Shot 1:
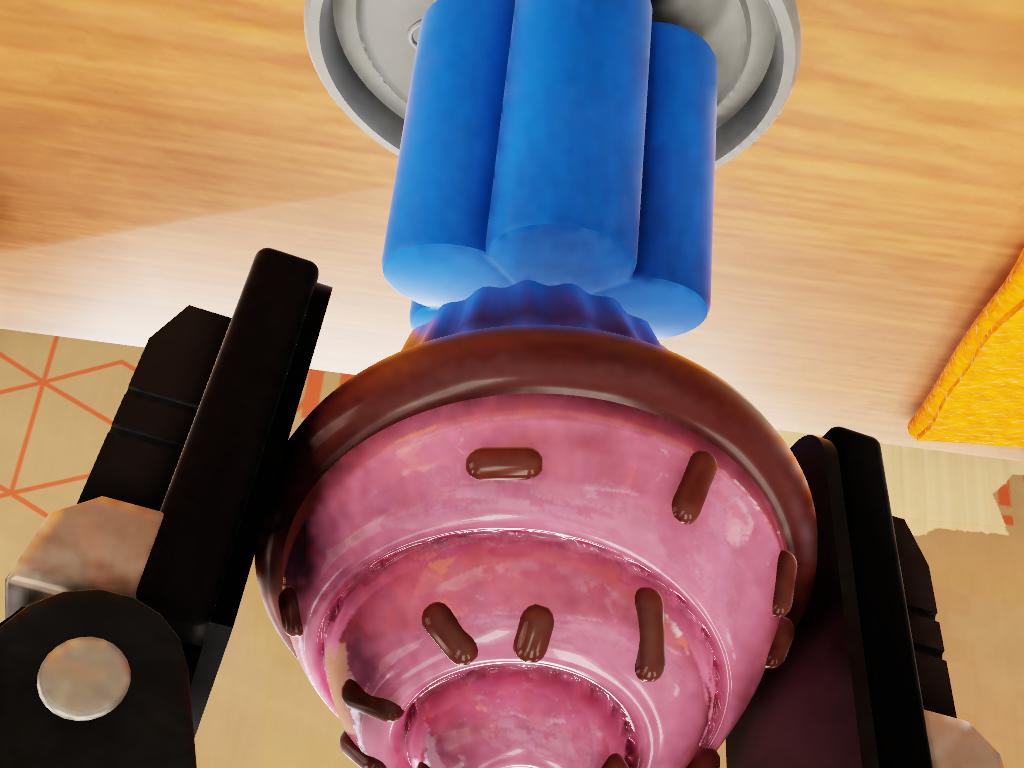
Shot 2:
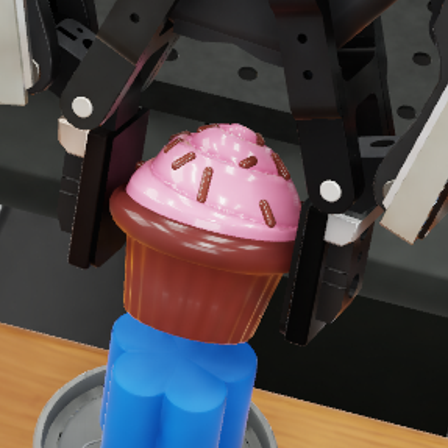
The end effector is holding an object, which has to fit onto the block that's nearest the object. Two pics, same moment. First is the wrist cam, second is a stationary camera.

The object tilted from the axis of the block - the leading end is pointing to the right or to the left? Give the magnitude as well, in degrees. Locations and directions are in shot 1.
Left, 4°
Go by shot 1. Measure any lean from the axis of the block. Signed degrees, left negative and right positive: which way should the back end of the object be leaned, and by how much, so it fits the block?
-4°
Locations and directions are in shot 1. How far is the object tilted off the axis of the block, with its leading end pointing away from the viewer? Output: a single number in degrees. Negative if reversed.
32
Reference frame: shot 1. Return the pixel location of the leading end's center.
(533, 403)
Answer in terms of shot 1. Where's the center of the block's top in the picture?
(539, 310)
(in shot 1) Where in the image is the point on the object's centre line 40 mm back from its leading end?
(535, 689)
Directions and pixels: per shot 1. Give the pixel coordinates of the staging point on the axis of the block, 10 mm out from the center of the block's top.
(531, 388)
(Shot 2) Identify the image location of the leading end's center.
(187, 322)
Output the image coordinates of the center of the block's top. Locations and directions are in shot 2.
(180, 353)
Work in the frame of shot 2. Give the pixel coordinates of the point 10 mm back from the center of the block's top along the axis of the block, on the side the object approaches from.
(185, 327)
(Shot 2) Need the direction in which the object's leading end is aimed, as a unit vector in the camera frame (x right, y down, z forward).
[-0.25, 0.93, 0.26]
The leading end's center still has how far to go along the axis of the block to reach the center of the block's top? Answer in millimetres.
12 mm
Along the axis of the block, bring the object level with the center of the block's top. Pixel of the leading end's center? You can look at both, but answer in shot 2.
(182, 354)
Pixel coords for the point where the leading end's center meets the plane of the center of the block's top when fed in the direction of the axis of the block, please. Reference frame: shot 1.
(542, 310)
